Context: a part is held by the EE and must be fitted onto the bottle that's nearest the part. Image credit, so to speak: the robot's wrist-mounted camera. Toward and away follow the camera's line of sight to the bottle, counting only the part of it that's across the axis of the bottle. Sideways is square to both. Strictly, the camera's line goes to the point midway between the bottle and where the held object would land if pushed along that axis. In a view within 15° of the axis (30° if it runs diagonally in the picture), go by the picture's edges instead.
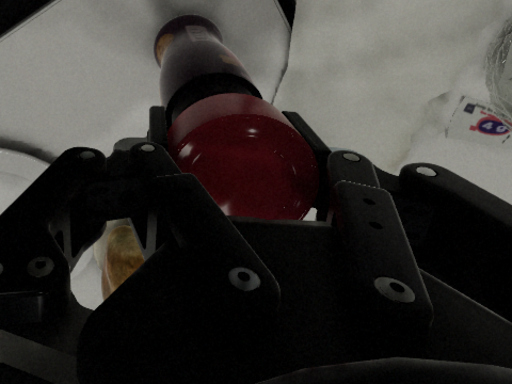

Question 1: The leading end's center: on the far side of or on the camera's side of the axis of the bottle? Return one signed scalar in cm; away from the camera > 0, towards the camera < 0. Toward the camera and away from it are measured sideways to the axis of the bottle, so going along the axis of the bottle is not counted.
-1.2
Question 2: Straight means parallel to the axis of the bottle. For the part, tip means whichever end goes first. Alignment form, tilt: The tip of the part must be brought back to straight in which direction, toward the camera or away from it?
The tip must be brought back 10° toward the camera.
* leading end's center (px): (228, 154)
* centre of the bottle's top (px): (219, 130)
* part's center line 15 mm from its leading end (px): (236, 175)
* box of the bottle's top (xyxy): [174, 91, 265, 166]
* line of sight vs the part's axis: 29 degrees
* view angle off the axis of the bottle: 36 degrees
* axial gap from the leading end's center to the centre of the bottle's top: 3.3 cm
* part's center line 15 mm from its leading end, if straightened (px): (238, 181)
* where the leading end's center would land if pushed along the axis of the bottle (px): (211, 109)
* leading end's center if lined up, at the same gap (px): (237, 177)
